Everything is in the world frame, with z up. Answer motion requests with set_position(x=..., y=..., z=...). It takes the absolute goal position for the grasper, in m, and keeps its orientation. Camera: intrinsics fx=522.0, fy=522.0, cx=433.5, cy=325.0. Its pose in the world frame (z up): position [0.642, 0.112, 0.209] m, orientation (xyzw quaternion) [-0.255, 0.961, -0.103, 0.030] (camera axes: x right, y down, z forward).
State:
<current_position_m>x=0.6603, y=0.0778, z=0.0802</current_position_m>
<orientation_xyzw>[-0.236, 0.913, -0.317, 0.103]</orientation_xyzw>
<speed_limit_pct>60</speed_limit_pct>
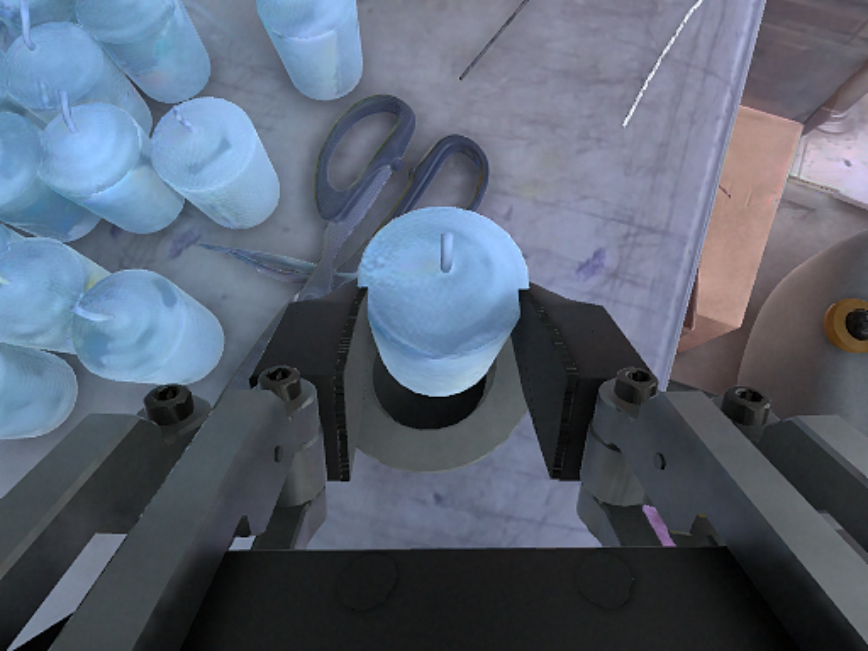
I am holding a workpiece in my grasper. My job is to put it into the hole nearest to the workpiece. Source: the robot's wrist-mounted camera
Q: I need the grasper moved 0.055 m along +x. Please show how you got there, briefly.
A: Now at x=0.6603, y=0.0778, z=0.0802
Move by x=0.0550, y=0.0000, z=0.0000
x: 0.6603 + 0.0550 = 0.7153
y: 0.0778 + 0.0000 = 0.0778
z: 0.0802 + 0.0000 = 0.0802
=> set_position(x=0.7153, y=0.0778, z=0.0802)
